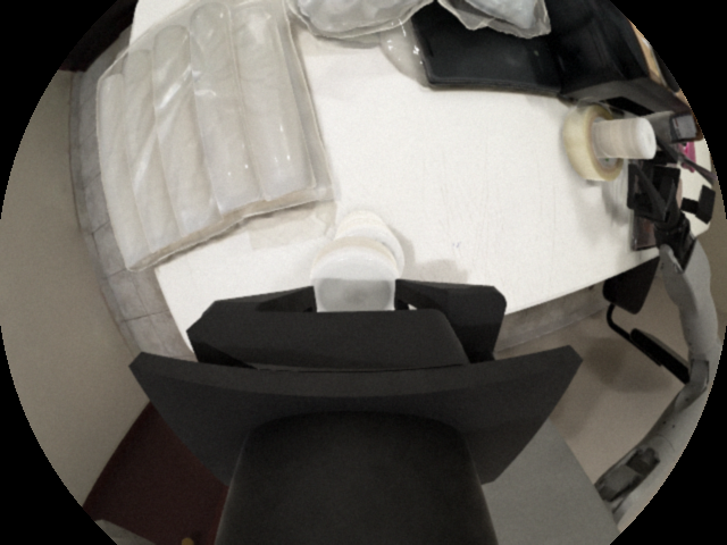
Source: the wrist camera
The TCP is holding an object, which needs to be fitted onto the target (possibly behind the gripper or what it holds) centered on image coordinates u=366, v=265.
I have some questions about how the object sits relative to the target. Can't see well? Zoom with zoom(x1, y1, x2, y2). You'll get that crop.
zoom(290, 200, 460, 370)
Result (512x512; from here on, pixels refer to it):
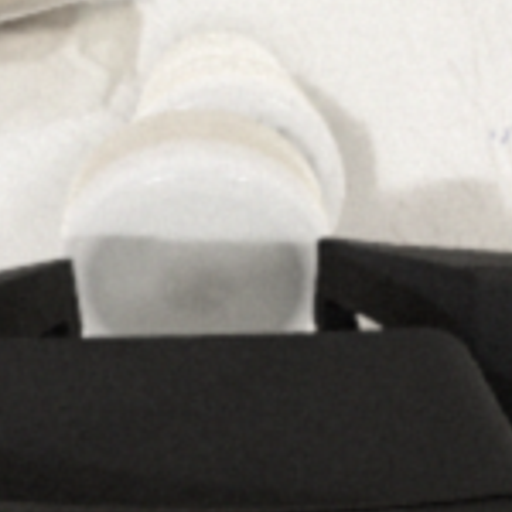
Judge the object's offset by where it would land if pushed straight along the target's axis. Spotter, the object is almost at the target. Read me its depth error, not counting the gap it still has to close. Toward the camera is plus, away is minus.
-1.5 mm
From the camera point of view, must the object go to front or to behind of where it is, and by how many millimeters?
To front, 1.5 mm
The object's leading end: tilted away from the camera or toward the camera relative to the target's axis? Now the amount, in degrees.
Toward, 15°
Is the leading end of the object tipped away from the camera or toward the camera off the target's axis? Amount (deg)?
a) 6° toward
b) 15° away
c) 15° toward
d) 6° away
c
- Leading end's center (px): (195, 224)
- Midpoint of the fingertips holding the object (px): (196, 280)
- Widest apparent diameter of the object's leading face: 256 px
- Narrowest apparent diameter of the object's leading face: 212 px
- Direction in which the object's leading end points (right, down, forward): [-0.03, -0.56, 0.83]
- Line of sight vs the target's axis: 18°
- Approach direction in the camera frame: [-0.04, -0.32, 0.95]
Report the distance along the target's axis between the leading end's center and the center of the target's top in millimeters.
Hard to tell from this far: roughly 10 to 28 mm. A closer look would settle it.
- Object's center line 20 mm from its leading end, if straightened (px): (195, 260)
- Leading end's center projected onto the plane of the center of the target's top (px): (194, 205)
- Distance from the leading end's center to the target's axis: 8.5 mm
